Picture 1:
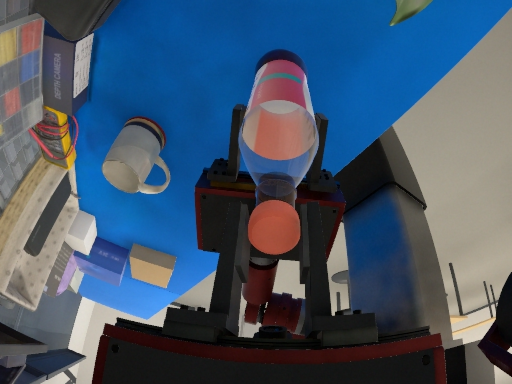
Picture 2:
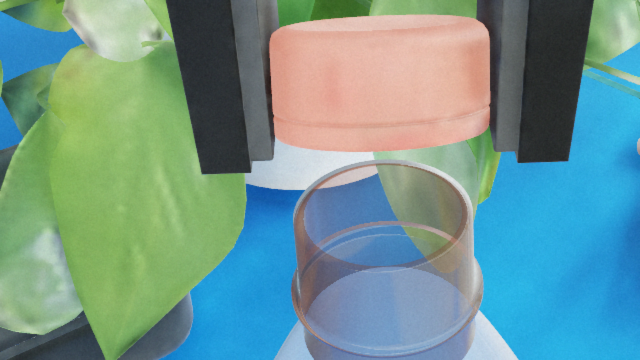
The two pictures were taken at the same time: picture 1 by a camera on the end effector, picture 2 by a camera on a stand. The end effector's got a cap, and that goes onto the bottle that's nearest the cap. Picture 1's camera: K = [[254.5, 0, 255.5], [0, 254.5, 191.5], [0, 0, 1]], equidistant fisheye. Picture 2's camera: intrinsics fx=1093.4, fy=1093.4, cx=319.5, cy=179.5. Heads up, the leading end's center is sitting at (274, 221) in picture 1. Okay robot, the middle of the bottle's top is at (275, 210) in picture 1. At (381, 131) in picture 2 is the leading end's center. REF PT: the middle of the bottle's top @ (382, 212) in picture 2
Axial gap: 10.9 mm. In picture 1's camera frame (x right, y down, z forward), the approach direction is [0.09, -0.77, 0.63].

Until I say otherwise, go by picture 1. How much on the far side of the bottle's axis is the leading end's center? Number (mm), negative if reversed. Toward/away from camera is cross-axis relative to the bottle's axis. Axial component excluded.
-4

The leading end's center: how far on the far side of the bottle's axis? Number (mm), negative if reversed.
-4

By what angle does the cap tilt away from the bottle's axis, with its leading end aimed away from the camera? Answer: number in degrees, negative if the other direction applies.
25
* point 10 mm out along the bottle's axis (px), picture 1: (274, 223)
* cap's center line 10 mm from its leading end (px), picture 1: (274, 230)
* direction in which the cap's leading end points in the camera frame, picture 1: [0.10, -0.42, 0.90]
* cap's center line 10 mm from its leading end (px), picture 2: (378, 59)
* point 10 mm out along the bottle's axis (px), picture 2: (379, 155)
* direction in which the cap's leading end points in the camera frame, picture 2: [0.05, 0.97, 0.22]
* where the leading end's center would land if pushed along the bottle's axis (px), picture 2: (384, 193)
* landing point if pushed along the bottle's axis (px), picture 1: (275, 206)

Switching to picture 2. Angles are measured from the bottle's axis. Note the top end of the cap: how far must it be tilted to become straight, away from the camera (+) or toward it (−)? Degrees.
-25°
